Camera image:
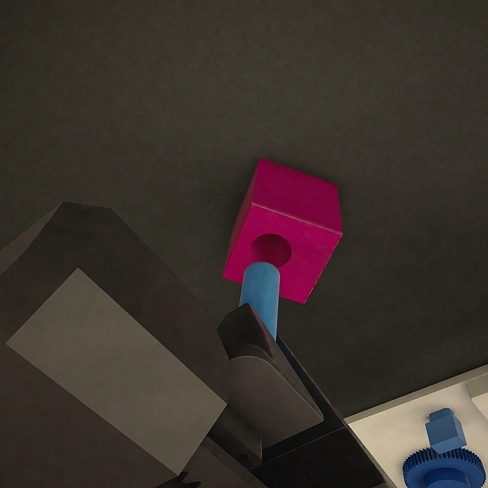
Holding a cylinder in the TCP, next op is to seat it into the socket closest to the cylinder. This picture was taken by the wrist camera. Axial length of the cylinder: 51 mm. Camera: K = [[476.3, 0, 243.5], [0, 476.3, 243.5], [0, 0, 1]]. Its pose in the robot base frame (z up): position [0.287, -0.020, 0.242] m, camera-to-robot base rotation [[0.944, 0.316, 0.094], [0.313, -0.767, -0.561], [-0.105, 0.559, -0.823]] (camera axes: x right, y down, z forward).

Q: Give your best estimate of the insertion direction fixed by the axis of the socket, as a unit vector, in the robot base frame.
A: [0.00, 0.00, -1.00]
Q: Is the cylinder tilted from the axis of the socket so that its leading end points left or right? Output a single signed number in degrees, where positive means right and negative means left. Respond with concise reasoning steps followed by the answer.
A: Leading end at (262, 275)
20 mm back along its center line: (258, 305)
If it were straight, that would be at (258, 304)
The difference has a component of 0.3 px right
At about 2.42 px/mm, that's 0.3 / 2.42 = 0.1 mm
Its back end leans asin(0.1 / 20) = 0° that way
Final answer: 0
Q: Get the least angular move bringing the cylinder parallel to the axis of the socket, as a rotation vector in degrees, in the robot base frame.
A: [-1, -1, 0]
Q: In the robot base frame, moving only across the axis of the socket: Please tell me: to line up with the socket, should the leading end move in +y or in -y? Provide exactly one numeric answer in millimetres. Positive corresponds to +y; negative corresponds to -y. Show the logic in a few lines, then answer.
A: Move right ≈ 2.7 mm, along [0.97, 0.25, 0.00]
Move away from the camera ≈ 2.6 mm, along [0.25, -0.97, 0.00]
y: 2.7 × 0.25 + 2.6 × -0.97 = -1.8 mm
Final answer: -1.8
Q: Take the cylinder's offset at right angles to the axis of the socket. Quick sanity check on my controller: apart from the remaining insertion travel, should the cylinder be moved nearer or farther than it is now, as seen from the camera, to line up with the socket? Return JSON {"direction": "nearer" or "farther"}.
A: {"direction": "farther"}
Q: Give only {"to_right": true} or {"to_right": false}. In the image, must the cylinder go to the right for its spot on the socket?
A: {"to_right": true}
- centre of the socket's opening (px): (270, 251)
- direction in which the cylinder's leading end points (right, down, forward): [0.10, -0.58, 0.81]
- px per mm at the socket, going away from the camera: 1.7
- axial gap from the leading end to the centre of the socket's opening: 22.5 mm
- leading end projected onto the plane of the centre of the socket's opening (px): (265, 246)
